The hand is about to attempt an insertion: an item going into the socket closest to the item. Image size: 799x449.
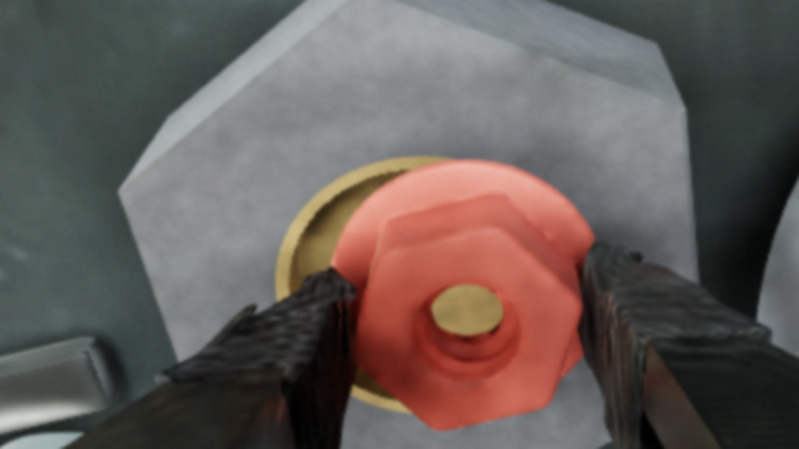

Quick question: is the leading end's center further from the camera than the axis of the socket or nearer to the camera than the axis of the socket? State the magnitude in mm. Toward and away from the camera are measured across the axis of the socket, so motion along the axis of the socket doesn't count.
8 mm nearer

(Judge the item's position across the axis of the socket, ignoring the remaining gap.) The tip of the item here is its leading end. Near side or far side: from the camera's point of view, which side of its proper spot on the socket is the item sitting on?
Near side

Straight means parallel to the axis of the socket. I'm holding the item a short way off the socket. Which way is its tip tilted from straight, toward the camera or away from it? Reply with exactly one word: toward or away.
away

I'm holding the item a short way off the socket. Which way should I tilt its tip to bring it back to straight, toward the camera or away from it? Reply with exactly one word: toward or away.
toward

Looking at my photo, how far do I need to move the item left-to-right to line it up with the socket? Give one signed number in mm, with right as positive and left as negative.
-5 mm

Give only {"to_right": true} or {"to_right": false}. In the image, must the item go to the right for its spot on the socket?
{"to_right": false}

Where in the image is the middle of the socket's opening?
(426, 293)

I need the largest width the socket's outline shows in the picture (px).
276

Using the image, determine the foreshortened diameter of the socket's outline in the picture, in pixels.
234

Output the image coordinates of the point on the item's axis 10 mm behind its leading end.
(466, 322)

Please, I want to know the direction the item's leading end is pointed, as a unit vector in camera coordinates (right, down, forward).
[-0.01, -0.36, 0.93]

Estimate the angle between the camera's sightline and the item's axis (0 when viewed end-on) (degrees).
25

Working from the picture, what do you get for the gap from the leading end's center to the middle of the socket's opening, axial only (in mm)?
11

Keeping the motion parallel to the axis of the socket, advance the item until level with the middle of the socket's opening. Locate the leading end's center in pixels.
(468, 245)

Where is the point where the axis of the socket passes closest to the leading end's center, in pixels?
(422, 337)
